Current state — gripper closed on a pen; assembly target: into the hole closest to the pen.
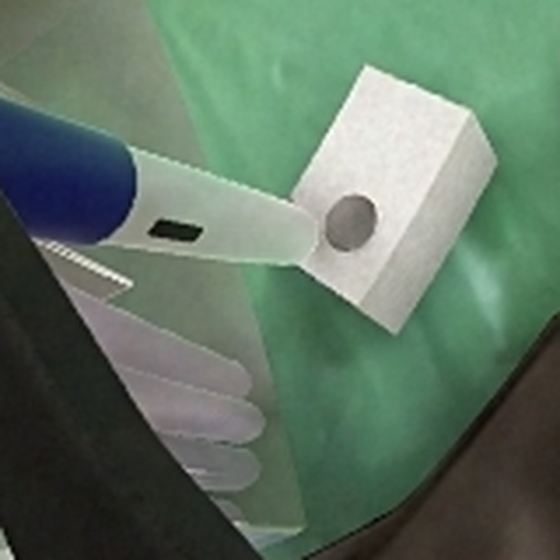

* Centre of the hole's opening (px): [350, 222]
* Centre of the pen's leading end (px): [298, 237]
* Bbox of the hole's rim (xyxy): [324, 193, 377, 251]
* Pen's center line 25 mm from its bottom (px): [254, 227]
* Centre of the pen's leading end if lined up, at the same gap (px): [319, 194]
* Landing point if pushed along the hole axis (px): [331, 262]
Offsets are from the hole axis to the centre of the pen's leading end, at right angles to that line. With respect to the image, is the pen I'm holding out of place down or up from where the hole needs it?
down
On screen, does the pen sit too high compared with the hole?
No
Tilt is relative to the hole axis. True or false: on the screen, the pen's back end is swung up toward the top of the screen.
False
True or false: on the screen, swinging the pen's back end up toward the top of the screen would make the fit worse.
False
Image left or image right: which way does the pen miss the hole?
Image left
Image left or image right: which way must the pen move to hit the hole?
Image right
